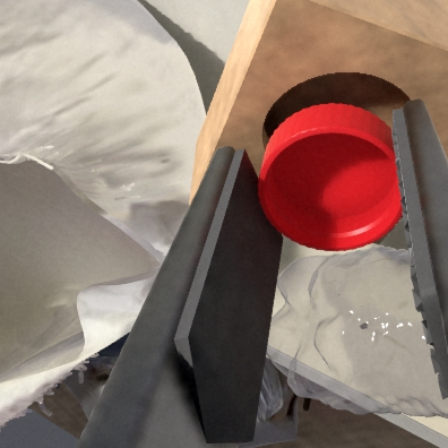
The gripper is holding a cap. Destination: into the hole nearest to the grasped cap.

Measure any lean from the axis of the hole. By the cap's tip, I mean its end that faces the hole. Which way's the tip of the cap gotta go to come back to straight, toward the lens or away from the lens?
Toward
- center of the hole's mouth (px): x=340, y=135
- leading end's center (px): x=334, y=164
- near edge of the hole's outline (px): x=333, y=72
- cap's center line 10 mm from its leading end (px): x=333, y=190
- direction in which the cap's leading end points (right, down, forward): [0.02, -0.54, 0.84]
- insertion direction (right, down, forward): [-0.08, -0.74, 0.67]
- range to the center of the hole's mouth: 12.9 cm
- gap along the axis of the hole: 8.8 mm
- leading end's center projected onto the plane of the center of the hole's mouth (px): x=331, y=136
